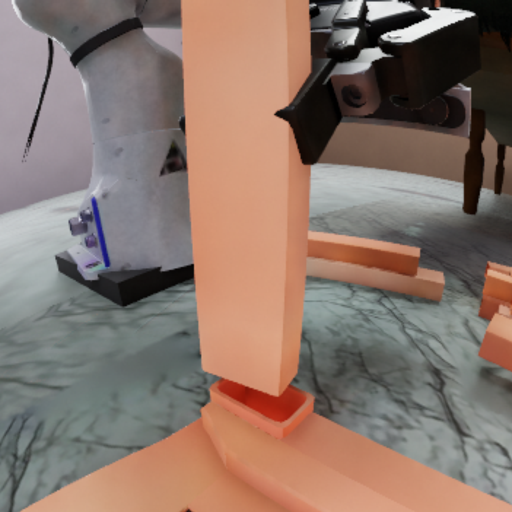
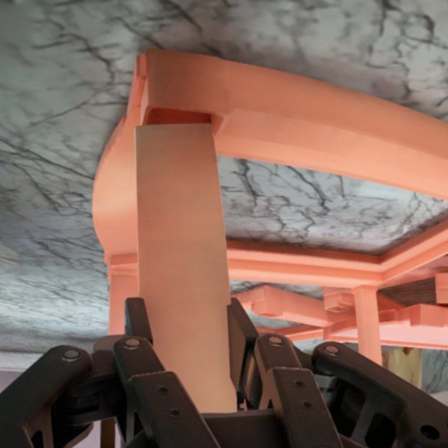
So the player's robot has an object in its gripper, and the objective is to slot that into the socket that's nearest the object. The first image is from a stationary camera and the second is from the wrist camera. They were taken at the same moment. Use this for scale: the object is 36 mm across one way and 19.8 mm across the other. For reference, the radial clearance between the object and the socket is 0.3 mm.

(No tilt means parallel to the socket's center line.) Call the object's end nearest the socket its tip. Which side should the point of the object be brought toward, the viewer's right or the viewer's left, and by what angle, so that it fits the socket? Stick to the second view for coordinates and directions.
The viewer's right, 2°

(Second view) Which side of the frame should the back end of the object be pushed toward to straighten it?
Left

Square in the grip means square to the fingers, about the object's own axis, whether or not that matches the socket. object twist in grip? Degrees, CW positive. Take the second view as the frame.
-8°

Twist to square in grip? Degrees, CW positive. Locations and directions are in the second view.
+8°

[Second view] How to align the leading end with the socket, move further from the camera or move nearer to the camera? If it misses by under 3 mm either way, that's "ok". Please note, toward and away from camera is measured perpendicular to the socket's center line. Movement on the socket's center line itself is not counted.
ok

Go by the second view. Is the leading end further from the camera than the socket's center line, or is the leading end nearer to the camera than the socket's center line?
Nearer

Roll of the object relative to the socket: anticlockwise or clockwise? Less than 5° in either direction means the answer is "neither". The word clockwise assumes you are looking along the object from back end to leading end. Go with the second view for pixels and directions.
Anticlockwise

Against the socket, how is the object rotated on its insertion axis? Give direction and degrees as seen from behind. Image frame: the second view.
Anticlockwise 11°

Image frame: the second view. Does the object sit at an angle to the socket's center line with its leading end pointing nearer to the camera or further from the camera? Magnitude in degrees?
1° further

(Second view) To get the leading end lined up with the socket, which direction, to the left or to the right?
Right

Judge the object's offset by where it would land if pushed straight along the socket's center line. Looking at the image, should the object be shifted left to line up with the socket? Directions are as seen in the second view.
No
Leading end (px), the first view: (249, 370)
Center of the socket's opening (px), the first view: (261, 392)
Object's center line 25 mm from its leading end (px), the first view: (250, 316)
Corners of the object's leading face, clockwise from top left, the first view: (200, 369), (225, 347), (299, 370), (279, 397)
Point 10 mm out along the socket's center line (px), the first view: (260, 374)
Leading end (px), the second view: (173, 136)
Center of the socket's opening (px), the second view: (184, 123)
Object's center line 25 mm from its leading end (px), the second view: (176, 180)
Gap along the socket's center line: 9.3 mm
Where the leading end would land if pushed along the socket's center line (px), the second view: (172, 121)
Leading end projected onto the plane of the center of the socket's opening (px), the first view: (250, 387)

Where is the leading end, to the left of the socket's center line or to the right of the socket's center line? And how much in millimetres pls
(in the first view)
4.4 mm left

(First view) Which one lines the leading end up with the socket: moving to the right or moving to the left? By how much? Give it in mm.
4.4 mm right

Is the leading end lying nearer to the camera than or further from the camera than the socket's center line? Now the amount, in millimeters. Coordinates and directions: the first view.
3.9 mm further
